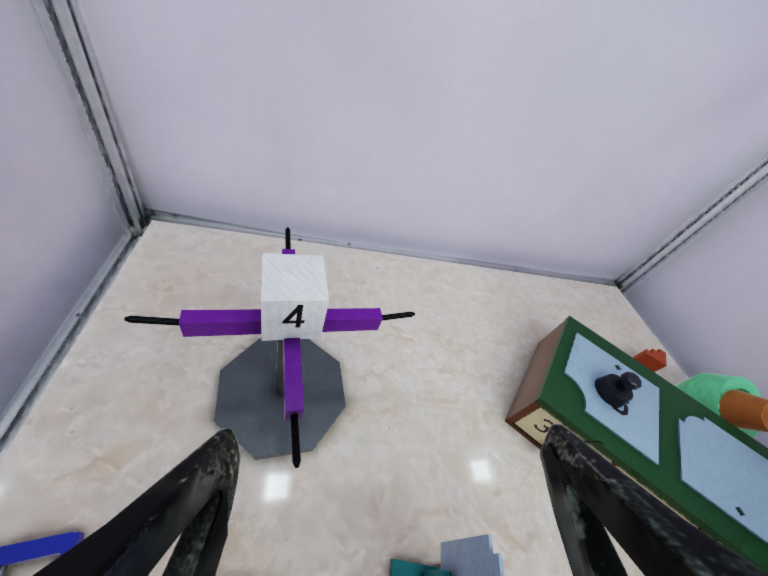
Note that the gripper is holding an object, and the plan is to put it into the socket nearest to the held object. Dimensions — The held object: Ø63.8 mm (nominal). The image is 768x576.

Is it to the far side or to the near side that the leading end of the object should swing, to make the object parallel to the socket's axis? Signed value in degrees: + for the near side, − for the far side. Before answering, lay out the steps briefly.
Leading end at x=736, y=408
30 mm back along its center line: x=758, y=413
If it were straight, that would be at x=760, y=413
The difference has a component of 1.9 px to the near side
At about 0.46 px/mm, that's 1.9 / 0.46 = 4.1 mm
Its tail end leans asin(4.1 / 30) = 8° that way, so its leading end points to the far side
Answer: 8
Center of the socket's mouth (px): x=742, y=408
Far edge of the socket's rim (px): x=756, y=411
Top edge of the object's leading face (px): x=737, y=389
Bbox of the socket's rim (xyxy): [727, 388, 756, 428]
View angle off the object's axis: 52°
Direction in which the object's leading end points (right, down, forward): [-0.08, 0.11, 0.99]
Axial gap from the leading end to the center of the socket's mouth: 4.6 mm
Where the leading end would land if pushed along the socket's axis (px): x=732, y=408
